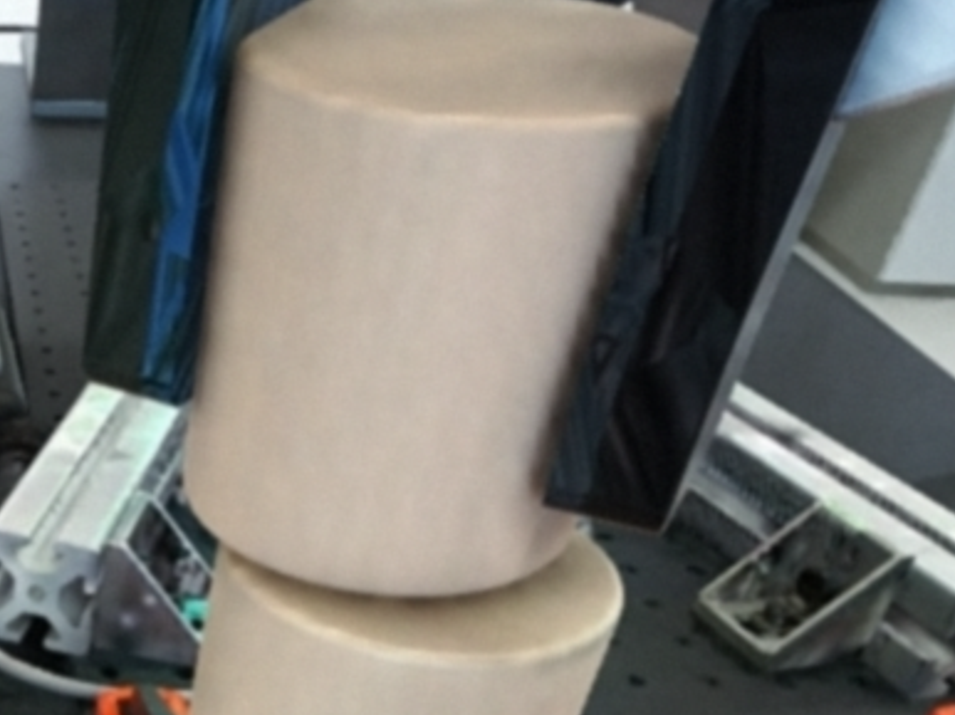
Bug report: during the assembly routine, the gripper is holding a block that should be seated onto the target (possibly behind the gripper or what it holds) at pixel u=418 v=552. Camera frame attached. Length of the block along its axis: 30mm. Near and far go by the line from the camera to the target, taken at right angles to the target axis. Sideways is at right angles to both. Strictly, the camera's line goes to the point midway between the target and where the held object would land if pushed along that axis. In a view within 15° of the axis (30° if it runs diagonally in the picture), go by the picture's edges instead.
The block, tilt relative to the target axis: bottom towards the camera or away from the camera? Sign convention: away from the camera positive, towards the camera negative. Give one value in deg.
3

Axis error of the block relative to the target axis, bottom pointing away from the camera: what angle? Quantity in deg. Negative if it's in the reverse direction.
3

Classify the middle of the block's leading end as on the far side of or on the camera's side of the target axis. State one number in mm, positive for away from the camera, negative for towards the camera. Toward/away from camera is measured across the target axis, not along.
4.7

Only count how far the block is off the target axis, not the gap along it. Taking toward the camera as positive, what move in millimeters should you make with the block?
4.7 mm

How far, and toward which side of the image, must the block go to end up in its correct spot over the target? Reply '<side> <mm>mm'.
right 4.2mm

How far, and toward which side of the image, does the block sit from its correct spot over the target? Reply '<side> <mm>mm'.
left 4.2mm

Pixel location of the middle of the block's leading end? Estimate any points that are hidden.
(373, 495)

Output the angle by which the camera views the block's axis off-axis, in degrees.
62 deg

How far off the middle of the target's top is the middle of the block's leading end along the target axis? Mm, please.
1.5 mm

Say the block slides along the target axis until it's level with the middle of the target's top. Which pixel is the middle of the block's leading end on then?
(368, 514)
